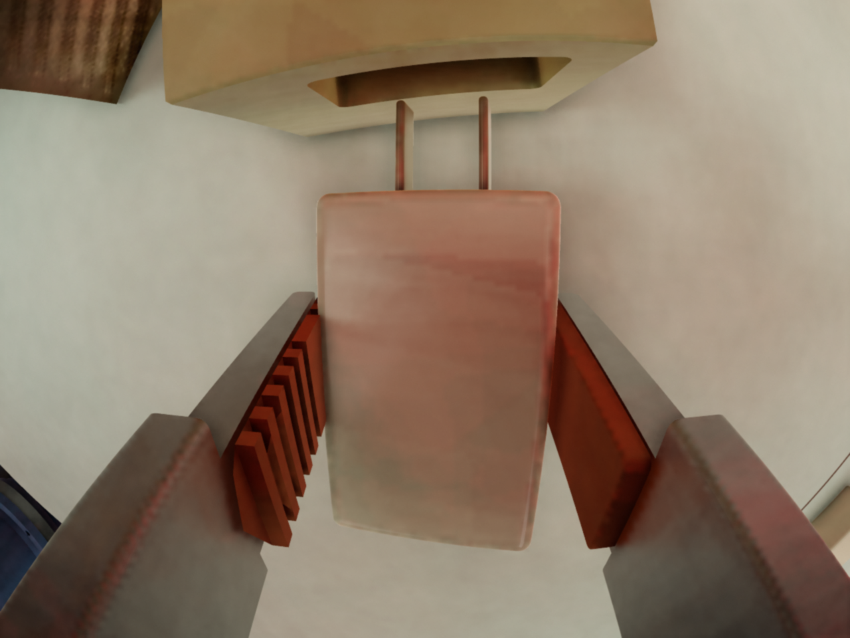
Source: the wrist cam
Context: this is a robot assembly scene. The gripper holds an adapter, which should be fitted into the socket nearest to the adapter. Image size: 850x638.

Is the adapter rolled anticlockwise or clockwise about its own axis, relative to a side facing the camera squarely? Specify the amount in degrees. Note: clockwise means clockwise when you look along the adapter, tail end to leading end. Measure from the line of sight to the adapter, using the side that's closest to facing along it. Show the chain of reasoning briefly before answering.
Across its leading end, its midline runs from (401, 105) to (489, 101)
Square to the camera, that would run from (399, 103) to (489, 104)
So it's rolled about 10° anticlockwise
So: 10 degrees anticlockwise

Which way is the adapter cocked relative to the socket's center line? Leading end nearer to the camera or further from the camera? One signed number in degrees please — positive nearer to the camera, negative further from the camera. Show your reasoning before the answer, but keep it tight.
If it were straight, the adapter would be seen about 80° from end-on
It's seen about 72° from end-on
Its tail end leans 80 - 72 = 8° nearer to the camera, so its leading end points further from the camera
So: -8

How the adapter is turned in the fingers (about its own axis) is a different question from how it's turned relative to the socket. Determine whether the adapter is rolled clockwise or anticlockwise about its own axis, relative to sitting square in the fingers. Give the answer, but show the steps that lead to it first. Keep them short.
Across its leading end, its midline runs from (401, 105) to (489, 101)
Square in the fingers, that would run from (399, 102) to (489, 104)
So it's rolled about 12° anticlockwise
So: Anticlockwise

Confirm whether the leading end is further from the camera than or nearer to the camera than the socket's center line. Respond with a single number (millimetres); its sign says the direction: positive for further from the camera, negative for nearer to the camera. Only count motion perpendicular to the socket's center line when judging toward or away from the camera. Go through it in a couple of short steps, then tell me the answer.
Leading end at (444, 102), socket at (439, 81)
Gap along the axis ≈ 3.0 mm
Pushed straight in, it lands at (442, 84)
Its miss has a component of 4.0 px further from the camera
Scale that way ≈ 1.36 px/mm
Offset = 4.0 / 1.36 = 2.9 mm
So: +2.9

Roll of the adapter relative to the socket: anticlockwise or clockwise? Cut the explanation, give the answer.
Anticlockwise

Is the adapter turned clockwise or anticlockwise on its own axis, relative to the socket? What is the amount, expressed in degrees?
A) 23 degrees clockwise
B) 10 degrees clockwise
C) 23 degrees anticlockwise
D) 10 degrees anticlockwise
D
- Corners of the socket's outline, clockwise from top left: (303, 83), (575, 57), (539, 88), (340, 108)
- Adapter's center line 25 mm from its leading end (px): (443, 260)
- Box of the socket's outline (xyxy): [303, 57, 575, 108]
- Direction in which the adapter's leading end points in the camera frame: [0.01, -0.98, -0.18]
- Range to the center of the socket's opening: 6.8 cm
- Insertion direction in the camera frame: [-0.11, -0.94, -0.31]
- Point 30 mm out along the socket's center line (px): (460, 273)
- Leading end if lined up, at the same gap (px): (442, 99)
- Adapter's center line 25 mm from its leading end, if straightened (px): (460, 257)
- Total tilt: 10 degrees
